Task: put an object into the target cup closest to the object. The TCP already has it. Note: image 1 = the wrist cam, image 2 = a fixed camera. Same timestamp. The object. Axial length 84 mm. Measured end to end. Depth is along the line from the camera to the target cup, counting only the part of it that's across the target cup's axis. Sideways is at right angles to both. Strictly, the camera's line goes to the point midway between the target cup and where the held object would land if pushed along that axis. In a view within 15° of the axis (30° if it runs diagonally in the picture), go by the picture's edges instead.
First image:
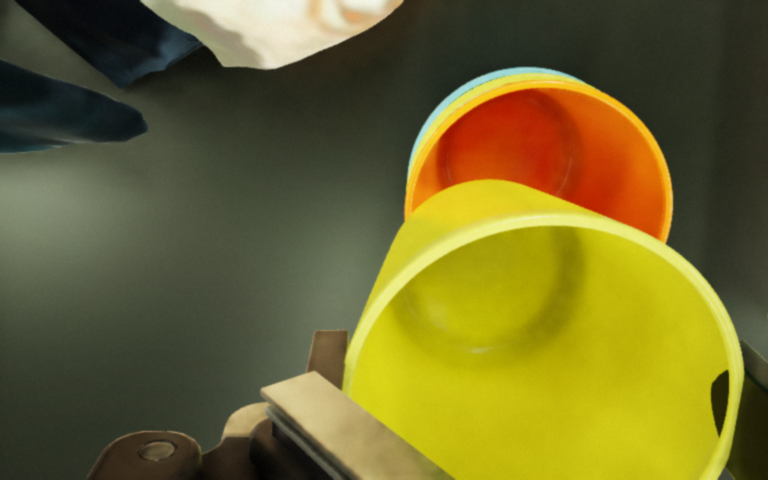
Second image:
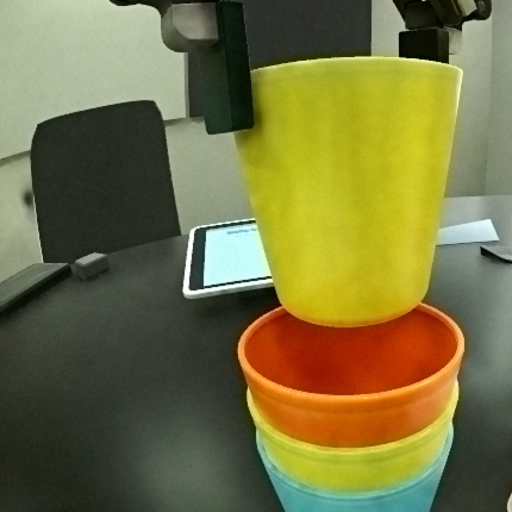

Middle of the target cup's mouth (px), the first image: (537, 214)
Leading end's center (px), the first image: (482, 271)
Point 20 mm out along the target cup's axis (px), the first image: (547, 235)
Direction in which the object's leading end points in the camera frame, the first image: [-0.01, -0.28, 0.96]
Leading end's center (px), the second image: (353, 297)
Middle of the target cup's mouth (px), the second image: (350, 333)
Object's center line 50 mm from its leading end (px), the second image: (346, 167)
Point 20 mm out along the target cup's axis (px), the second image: (349, 277)
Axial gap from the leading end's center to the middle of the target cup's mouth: 4 mm
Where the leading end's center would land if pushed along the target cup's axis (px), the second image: (353, 307)
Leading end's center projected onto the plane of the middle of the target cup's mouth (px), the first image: (481, 266)
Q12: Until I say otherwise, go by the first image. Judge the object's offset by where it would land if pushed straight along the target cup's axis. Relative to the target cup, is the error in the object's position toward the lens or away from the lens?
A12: Away from the lens
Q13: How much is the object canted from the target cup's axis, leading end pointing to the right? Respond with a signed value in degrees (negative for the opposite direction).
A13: -4
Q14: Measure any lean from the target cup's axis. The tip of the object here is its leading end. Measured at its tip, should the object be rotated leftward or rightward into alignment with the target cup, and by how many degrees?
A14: Rightward, 4°
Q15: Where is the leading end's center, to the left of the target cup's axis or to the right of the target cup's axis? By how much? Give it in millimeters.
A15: Left, 20 mm
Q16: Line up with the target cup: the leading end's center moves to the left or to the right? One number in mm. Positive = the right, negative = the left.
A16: 20
